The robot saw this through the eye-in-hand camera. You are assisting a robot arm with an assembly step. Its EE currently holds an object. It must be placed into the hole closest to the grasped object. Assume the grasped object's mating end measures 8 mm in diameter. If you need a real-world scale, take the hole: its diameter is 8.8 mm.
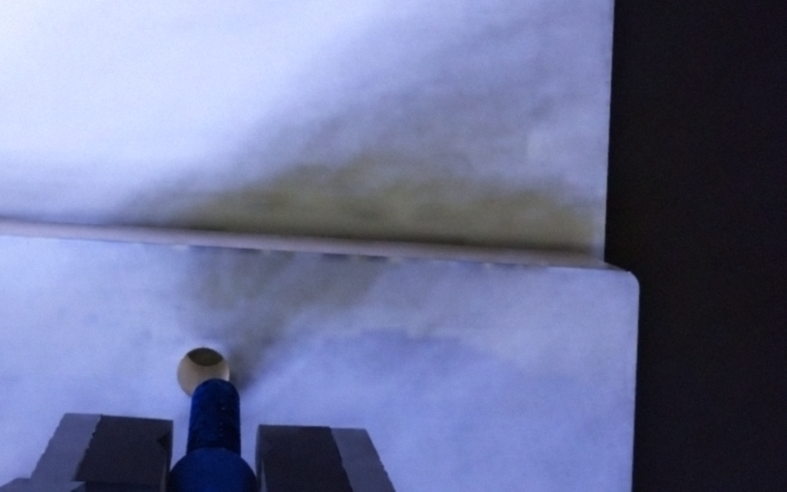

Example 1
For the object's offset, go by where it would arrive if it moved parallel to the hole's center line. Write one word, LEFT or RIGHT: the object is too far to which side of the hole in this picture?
RIGHT

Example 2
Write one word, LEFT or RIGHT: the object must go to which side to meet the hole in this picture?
LEFT

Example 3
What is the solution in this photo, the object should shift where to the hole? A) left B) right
A

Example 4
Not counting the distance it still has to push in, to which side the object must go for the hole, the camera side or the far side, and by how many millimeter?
To the camera side, 2.4 mm.

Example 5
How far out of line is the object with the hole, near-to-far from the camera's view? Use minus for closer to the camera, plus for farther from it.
+2.4 mm

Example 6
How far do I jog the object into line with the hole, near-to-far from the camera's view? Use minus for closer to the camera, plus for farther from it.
-2.4 mm

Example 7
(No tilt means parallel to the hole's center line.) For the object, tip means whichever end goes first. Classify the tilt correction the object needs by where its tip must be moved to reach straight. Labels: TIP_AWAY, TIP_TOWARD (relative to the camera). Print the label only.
TIP_AWAY

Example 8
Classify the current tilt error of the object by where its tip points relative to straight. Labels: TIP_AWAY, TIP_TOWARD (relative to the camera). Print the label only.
TIP_TOWARD
